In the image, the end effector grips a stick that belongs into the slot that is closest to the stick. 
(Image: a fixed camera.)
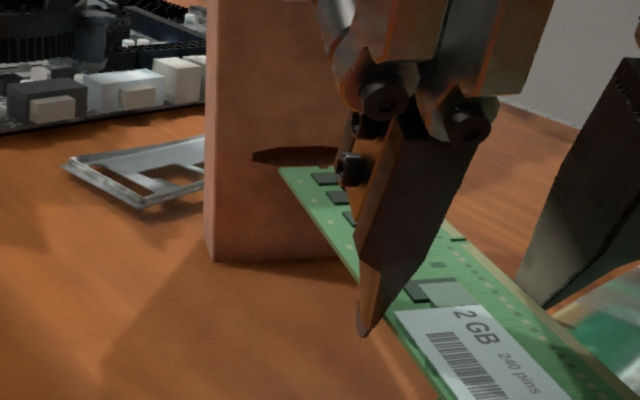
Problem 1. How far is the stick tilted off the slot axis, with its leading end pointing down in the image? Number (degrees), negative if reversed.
+3
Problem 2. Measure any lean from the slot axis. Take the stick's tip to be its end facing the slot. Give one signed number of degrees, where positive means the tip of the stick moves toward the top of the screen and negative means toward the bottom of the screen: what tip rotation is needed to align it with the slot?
3
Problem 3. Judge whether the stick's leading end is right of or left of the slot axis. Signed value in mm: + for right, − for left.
+3
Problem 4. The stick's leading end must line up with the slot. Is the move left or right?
left
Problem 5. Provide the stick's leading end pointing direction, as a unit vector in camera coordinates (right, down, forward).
[-0.25, -0.34, 0.91]
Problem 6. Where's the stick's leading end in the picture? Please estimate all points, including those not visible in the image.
[332, 167]
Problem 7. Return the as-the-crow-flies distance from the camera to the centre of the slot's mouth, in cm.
25.5 cm
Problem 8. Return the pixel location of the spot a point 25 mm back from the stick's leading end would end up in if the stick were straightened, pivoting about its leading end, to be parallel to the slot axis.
[359, 203]
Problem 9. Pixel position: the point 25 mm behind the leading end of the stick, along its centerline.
[359, 198]
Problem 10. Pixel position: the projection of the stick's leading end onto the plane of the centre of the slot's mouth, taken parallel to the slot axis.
[318, 149]
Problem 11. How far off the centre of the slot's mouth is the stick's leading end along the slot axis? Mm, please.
15 mm
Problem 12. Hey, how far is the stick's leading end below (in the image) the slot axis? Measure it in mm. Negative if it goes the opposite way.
-2
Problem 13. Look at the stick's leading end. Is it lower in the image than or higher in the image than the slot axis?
higher
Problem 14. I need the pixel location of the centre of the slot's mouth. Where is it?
[309, 156]
